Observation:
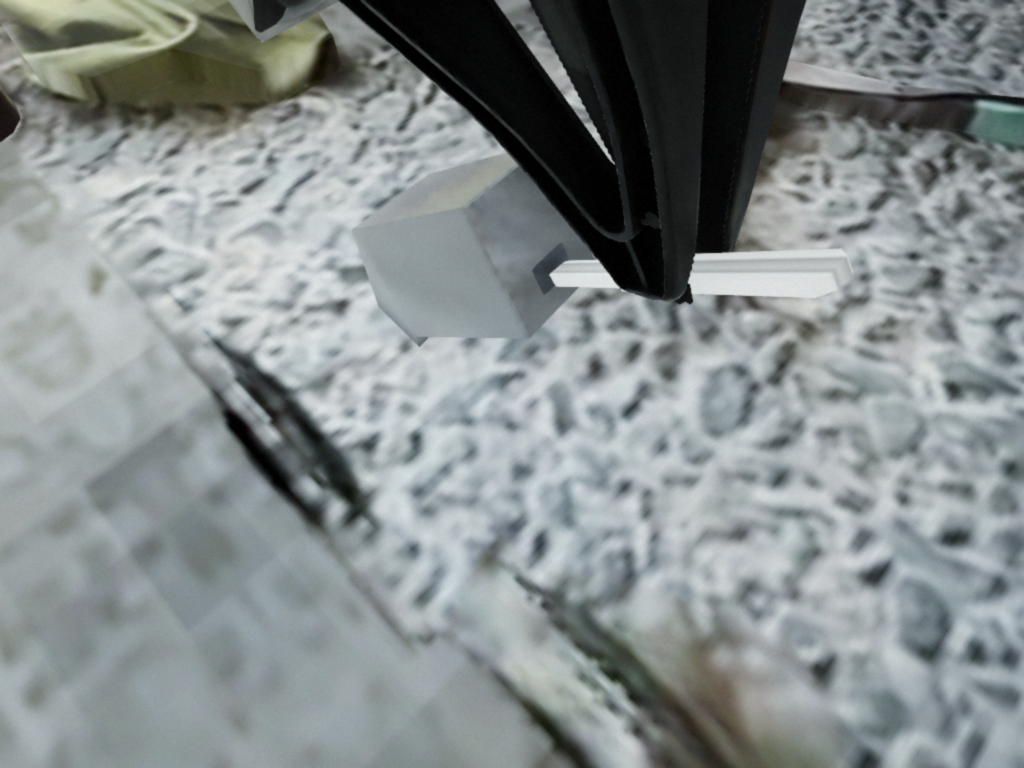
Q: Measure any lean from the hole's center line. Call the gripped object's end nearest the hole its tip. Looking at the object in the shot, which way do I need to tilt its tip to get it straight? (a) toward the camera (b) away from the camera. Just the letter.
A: a
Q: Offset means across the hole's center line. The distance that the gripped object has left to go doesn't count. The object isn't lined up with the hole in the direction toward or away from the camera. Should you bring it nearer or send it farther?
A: Nearer
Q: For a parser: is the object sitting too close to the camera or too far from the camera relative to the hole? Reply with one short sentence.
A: It is too far from the camera.
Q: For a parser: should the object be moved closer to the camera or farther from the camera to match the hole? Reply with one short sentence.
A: It should be moved closer to the camera.
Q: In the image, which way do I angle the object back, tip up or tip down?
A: Tip down
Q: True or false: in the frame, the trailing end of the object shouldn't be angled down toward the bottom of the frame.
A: True
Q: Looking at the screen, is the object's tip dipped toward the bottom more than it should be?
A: No
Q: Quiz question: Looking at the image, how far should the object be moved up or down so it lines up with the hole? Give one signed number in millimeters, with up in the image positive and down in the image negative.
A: +1.2 mm
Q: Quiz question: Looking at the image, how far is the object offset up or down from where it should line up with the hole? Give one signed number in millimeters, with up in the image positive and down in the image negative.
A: -1.2 mm
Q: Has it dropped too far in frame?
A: Yes
